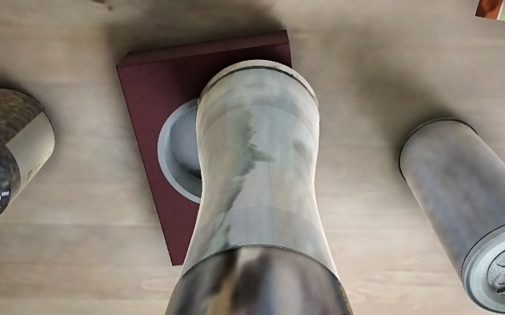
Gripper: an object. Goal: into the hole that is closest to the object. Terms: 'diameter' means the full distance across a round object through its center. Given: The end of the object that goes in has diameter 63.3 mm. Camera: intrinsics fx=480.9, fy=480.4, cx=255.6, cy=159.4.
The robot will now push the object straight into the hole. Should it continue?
No. Shift the object 17.9 mm left and 28.8 mm away from the camera. Then push it straight in.
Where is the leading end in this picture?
(257, 119)
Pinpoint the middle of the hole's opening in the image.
(221, 154)
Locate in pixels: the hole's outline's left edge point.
(164, 149)
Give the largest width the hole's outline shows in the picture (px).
114 px
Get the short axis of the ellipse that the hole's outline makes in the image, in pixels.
100 px
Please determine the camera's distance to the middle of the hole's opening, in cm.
27.1 cm
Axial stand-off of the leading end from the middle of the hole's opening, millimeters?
13.3 mm
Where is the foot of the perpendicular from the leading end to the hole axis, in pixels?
(219, 165)
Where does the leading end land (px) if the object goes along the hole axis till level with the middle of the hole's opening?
(257, 109)
